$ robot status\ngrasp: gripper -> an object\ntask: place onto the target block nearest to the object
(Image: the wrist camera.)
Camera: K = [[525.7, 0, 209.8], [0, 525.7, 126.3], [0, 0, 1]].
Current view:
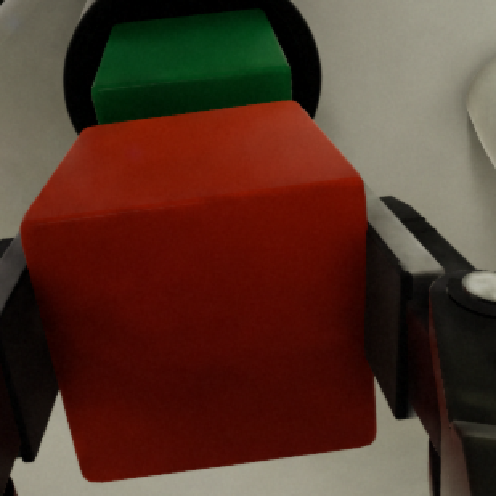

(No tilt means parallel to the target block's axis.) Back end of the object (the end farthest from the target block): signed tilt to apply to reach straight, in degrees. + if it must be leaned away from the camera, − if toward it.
14°
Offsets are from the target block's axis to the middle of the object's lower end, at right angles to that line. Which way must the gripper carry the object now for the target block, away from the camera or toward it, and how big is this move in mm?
Toward the camera, 3.2 mm.
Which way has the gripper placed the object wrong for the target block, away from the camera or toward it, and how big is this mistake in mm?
Away from the camera, 3.2 mm.
